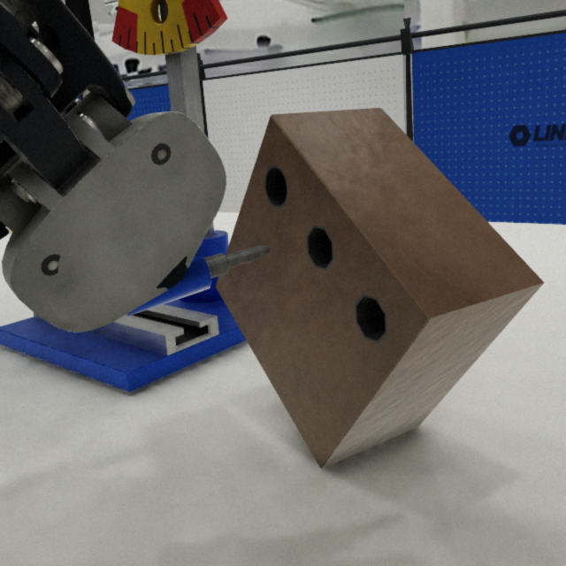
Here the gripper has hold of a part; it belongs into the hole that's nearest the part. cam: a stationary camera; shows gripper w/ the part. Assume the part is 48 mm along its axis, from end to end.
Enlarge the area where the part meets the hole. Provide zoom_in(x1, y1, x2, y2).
zoom_in(190, 130, 400, 340)
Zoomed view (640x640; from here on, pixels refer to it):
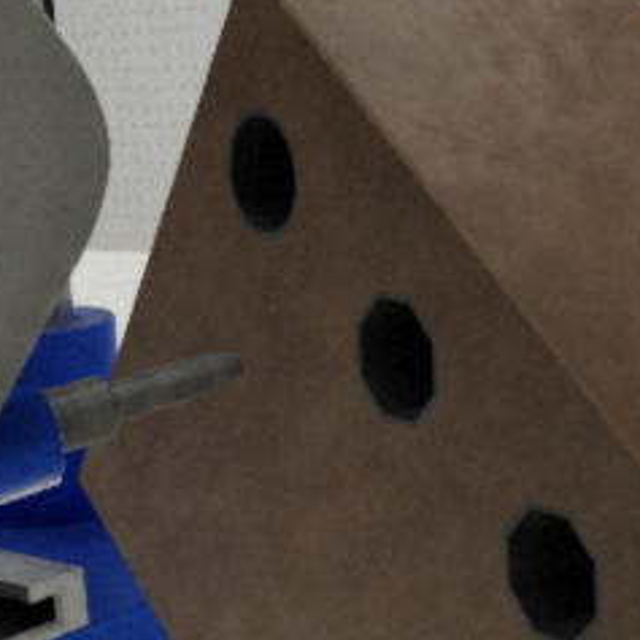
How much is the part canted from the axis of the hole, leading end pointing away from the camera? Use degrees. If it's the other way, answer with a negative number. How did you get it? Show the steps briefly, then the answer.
If it were straight, the part would be seen about 59° from end-on
It's seen about 67° from end-on
Its rear end leans 67 - 59 = 8° away from the camera, so its leading end points towards the camera
Final answer: -8
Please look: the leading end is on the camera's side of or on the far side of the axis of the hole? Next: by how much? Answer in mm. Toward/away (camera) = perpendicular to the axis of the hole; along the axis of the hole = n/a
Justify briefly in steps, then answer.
Leading end at [237, 362], hole at [395, 360]
Gap along the axis ≈ 14.3 mm
Pushed straight in, it lands at [350, 340]
Its miss has a component of 40.9 px away from the camera
Scale that way ≈ 5.41 px/mm
Offset = 40.9 / 5.41 = 7.6 mm
Final answer: Far side, 7.6 mm
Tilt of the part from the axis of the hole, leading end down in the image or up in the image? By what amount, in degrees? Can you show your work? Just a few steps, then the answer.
Leading end at [237, 362]
20 mm back along its center line: [60, 420]
If it were straight, that would be at [64, 396]
The difference has a component of 22.8 px down in the image
At about 10.18 px/mm, that's 22.8 / 10.18 = 2.2 mm
Its rear end leans asin(2.2 / 20) = 6° that way, so its leading end points up in the image
Final answer: Up, 6°
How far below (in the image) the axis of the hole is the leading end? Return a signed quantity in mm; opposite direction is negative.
-3.0
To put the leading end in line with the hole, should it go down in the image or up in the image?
Down
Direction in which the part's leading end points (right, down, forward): [0.87, -0.31, 0.40]
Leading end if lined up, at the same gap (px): [280, 383]
